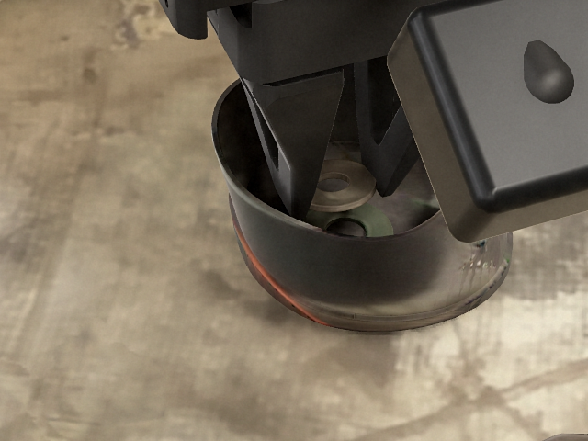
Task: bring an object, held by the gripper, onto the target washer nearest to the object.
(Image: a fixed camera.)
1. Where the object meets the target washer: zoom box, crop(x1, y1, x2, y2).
crop(240, 80, 460, 300)
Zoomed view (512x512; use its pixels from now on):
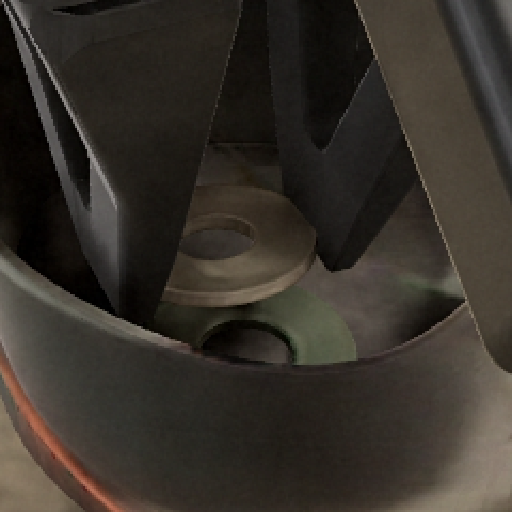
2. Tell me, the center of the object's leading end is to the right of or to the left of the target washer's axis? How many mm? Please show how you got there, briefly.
Leading end at (215, 251), target washer at (244, 352)
Gap along the axis ≈ 14.9 mm
Pushed straight on, it lands at (212, 343)
Its miss has a component of 32.5 px to the left
Scale that way ≈ 8.49 px/mm
Offset = 32.5 / 8.49 = 3.8 mm
So: 3.8 mm left
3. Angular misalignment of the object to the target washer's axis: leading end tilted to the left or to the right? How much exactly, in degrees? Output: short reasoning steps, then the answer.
Leading end at (215, 251)
10 mm back along its center line: (211, 177)
If it were straight, that would be at (217, 187)
The difference has a component of 6.3 px to the left
At about 8.81 px/mm, that's 6.3 / 8.81 = 0.7 mm
Its back end leans asin(0.7 / 10) = 4° that way, so its leading end points to the right
So: 4 degrees right
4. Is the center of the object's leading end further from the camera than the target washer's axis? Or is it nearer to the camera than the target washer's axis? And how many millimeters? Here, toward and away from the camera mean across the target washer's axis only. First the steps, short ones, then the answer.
Leading end at (215, 251), target washer at (244, 352)
Gap along the axis ≈ 14.9 mm
Pushed straight on, it lands at (212, 343)
Its miss has a component of 8.1 px further from the camera
Scale that way ≈ 5.99 px/mm
Offset = 8.1 / 5.99 = 1.4 mm
So: 1.4 mm further
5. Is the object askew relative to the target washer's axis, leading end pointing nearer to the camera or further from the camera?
nearer
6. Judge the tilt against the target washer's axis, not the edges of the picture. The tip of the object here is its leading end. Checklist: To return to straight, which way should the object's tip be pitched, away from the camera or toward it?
The tip should be pitched 10° away from the camera.
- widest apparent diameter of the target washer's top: 225 px
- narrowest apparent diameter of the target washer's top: 158 px
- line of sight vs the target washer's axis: 45 degrees
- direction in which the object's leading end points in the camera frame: [0.06, 0.83, 0.56]
